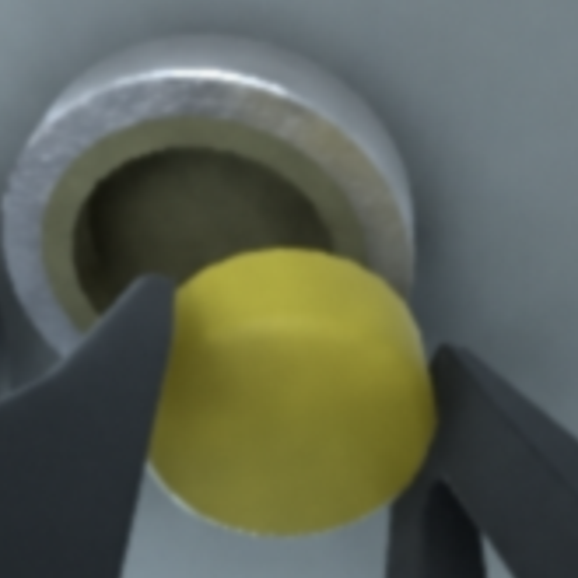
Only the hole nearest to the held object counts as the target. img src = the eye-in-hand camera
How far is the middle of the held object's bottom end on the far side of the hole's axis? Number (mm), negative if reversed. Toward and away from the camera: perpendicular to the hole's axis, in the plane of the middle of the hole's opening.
+3

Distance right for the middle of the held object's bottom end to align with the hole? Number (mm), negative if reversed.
-11

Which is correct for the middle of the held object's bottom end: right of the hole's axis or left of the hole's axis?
right

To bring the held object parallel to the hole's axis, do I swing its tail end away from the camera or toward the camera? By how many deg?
4 degrees away

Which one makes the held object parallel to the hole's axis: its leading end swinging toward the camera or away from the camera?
toward

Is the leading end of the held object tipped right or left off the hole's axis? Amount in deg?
5 degrees left

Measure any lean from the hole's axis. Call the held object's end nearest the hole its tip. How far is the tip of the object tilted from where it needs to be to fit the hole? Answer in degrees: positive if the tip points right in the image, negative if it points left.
-5°

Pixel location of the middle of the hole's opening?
[201, 264]

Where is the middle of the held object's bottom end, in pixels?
[284, 367]

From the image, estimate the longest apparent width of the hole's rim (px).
268

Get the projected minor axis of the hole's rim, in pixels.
218

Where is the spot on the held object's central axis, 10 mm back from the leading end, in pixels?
[285, 425]

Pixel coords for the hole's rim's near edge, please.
[221, 148]

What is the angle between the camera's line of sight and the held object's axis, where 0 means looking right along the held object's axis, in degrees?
35

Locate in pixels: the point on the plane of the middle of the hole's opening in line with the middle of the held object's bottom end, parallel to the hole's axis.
[292, 306]

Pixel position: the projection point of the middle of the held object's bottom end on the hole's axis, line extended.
[185, 323]

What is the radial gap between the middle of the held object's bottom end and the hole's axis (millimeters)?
11
